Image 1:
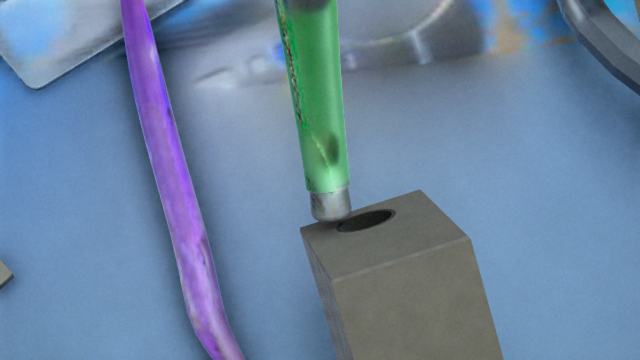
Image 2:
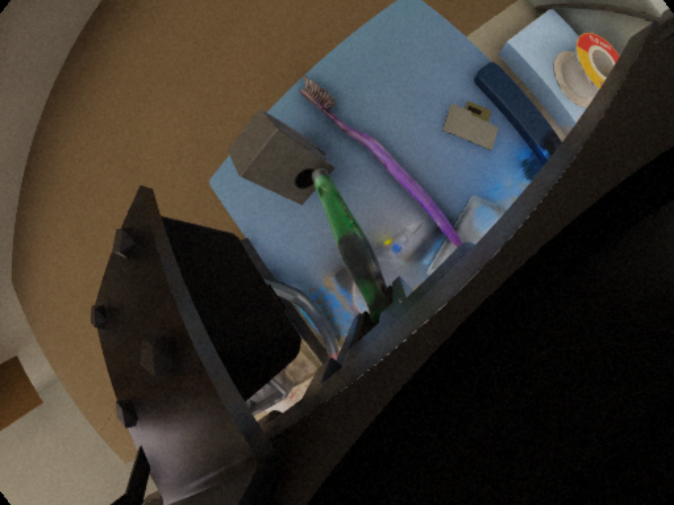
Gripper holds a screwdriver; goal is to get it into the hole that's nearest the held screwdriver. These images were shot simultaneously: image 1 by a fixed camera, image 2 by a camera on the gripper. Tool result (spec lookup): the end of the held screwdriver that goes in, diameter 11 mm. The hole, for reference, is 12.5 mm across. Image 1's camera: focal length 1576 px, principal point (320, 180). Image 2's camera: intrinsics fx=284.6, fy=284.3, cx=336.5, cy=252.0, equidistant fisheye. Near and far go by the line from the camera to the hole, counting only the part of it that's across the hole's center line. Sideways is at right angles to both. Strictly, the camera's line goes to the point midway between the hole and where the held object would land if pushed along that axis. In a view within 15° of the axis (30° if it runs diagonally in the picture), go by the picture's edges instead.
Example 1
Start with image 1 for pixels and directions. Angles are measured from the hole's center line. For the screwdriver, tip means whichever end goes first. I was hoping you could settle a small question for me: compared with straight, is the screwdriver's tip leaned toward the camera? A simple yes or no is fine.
No

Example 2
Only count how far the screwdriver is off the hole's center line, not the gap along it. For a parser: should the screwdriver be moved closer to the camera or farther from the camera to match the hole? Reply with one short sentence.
It should be moved closer to the camera.

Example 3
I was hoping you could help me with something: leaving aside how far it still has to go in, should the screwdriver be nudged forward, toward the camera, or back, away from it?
forward

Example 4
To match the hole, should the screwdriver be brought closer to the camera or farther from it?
Closer

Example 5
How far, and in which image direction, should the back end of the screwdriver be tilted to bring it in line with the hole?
9° to the left

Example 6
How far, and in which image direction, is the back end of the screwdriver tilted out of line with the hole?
9° to the right

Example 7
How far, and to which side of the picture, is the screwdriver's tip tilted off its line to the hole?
9° to the left

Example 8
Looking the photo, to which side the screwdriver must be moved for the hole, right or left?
Right
